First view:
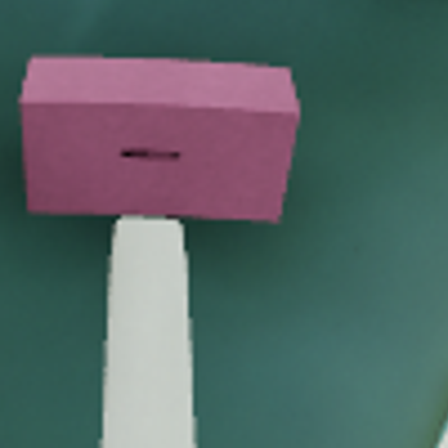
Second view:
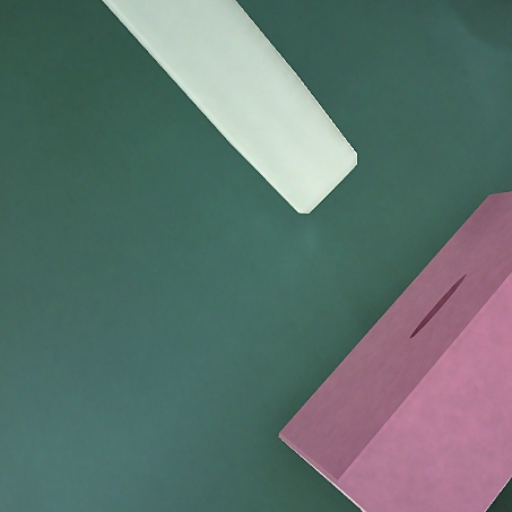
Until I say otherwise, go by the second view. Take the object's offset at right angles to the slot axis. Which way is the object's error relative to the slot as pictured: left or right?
Right
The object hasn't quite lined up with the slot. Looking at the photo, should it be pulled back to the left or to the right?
It should be pulled back to the left.
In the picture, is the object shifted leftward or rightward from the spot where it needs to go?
It's shifted rightward.
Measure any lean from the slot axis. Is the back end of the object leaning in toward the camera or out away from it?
toward
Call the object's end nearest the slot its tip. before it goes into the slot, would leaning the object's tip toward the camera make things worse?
no
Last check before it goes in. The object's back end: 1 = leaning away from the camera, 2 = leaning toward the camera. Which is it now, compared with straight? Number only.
2
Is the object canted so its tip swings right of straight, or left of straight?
Left
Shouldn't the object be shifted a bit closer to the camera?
No
